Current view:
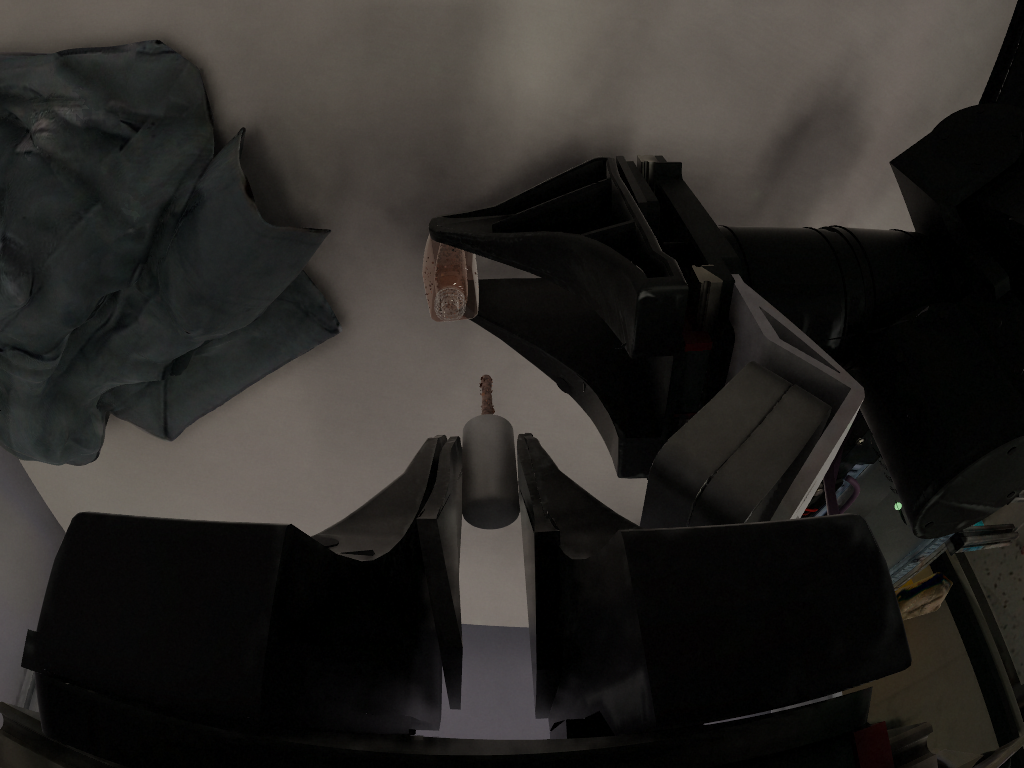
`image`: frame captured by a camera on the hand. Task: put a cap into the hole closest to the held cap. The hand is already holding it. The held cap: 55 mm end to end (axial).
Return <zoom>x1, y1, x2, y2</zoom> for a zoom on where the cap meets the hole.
<zoom>410, 260, 580, 430</zoom>
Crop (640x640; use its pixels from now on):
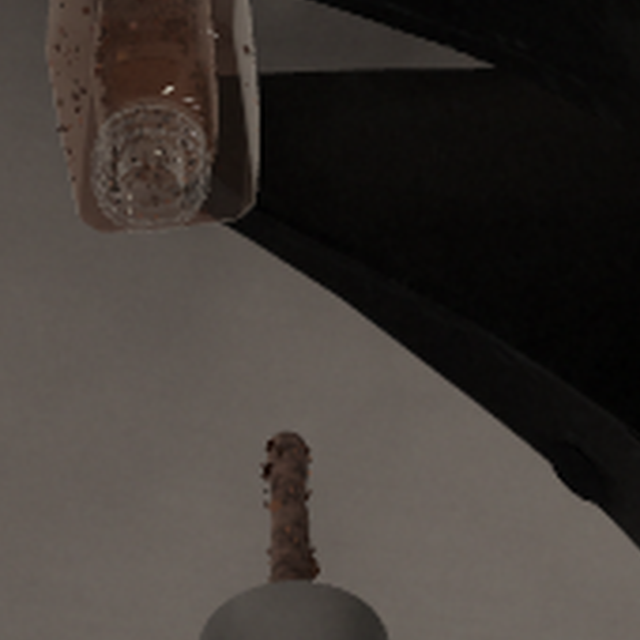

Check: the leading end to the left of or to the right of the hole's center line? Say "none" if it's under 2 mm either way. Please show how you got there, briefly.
Leading end at [285, 444], hole at [149, 191]
Gap along the axis ≈ 33.7 mm
Pushed straight in, it lands at [284, 222]
Its miss has a component of 136.4 px to the right
Scale that way ≈ 10.08 px/mm
Offset = 136.4 / 10.08 = 13.5 mm
Answer: right

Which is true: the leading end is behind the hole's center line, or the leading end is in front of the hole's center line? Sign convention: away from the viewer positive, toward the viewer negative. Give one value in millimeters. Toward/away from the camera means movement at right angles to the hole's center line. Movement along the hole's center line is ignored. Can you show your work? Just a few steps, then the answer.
Leading end at [285, 444], hole at [149, 191]
Gap along the axis ≈ 33.7 mm
Pushed straight in, it lands at [284, 222]
Its miss has a component of 25.0 px away from the viewer
Scale that way ≈ 8.33 px/mm
Offset = 25.0 / 8.33 = 3.0 mm
Answer: 3.0

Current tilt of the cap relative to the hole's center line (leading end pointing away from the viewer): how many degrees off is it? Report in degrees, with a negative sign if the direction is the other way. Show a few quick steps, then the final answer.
If it were straight, the cap would be seen about 41° from end-on
It's seen about 40° from end-on
Its back end leans 41 - 40 = 1° toward the viewer, so its leading end points away from the viewer
Answer: 1

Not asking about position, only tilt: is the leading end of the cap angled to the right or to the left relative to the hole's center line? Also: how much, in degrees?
left, 1°
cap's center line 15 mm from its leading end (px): [289, 563]
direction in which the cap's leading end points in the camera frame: [-0.06, -0.64, 0.76]
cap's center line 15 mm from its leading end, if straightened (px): [286, 566]
